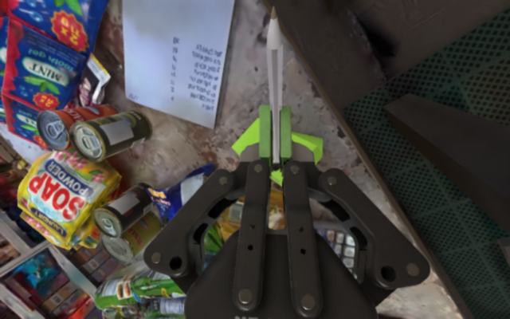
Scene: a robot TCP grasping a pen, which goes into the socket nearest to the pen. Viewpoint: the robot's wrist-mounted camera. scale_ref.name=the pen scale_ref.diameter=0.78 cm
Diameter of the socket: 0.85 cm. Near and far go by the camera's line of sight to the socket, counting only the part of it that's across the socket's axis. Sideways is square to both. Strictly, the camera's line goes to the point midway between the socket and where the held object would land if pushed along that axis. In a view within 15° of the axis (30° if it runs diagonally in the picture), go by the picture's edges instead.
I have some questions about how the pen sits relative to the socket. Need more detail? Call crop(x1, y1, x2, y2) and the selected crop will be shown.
crop(220, 110, 320, 210)
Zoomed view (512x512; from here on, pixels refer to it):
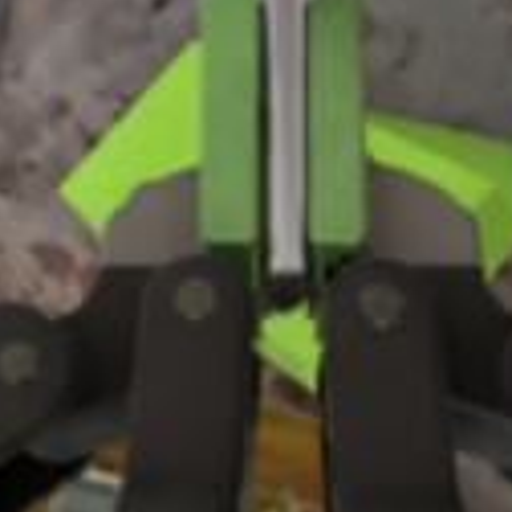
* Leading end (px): (292, 257)
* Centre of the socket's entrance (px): (285, 290)
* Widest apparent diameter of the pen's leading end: 41 px
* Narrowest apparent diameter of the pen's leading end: 38 px
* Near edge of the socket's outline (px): (296, 306)
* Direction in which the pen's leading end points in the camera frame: [0.11, 0.40, 0.91]
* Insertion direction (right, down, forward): [0.43, 0.52, 0.74]
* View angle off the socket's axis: 37 deg
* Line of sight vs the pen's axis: 23 deg
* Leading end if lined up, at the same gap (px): (283, 287)
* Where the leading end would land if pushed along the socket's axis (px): (295, 260)

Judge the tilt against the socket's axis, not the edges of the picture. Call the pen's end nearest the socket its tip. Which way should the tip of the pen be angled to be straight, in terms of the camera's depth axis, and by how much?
Toward the camera, 19°

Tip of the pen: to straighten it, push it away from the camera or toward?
Toward

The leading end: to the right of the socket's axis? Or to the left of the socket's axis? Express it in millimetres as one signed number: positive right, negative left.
4.7

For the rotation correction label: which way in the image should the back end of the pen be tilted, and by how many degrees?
Left, 12°

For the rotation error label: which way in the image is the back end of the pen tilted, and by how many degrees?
Right, 12°

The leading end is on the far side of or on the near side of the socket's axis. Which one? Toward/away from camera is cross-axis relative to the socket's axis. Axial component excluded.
Far side

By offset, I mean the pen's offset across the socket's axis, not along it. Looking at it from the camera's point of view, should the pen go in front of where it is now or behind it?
front
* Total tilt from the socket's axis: 22 deg
